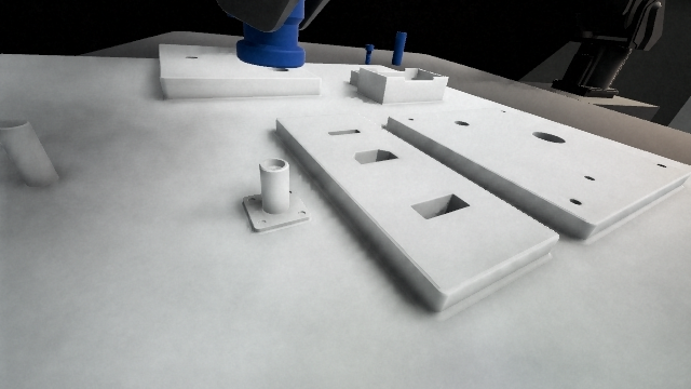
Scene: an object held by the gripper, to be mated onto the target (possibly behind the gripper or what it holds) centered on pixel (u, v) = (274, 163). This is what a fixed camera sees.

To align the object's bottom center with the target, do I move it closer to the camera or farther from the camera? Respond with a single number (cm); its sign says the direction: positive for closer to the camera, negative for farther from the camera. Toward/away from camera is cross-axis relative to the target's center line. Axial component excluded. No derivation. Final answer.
-0.37

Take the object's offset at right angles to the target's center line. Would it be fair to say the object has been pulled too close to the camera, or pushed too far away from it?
pulled

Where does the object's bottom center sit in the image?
[271, 61]

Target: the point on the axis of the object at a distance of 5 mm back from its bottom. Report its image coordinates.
[271, 36]

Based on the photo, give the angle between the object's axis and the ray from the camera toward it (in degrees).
81 degrees

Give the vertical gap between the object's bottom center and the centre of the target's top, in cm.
2.75 cm

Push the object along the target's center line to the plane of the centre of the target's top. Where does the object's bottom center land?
[276, 170]

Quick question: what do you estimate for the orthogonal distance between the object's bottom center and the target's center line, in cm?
0.37 cm
